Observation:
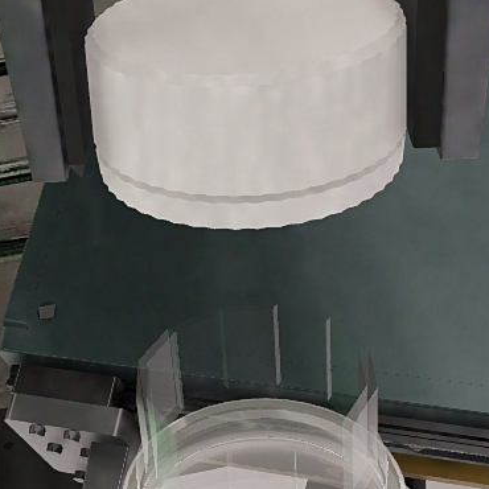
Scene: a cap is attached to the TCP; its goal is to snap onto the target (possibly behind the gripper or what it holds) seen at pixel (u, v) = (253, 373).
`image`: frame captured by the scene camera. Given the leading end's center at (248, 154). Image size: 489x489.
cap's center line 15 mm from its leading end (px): (243, 44)
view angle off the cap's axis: 63.6 degrees
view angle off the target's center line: 51.2 degrees
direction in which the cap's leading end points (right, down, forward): [0.11, 0.87, 0.48]
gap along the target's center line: 31 mm
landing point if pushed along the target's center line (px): (260, 347)
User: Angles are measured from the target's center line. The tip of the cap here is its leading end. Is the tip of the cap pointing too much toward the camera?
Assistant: Yes
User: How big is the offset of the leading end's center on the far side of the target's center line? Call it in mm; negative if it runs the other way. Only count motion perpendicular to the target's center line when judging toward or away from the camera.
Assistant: +6
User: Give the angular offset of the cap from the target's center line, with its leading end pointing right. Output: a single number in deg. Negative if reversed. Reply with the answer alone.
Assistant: -0.6
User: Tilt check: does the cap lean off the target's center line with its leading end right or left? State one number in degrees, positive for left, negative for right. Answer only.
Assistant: +0.6
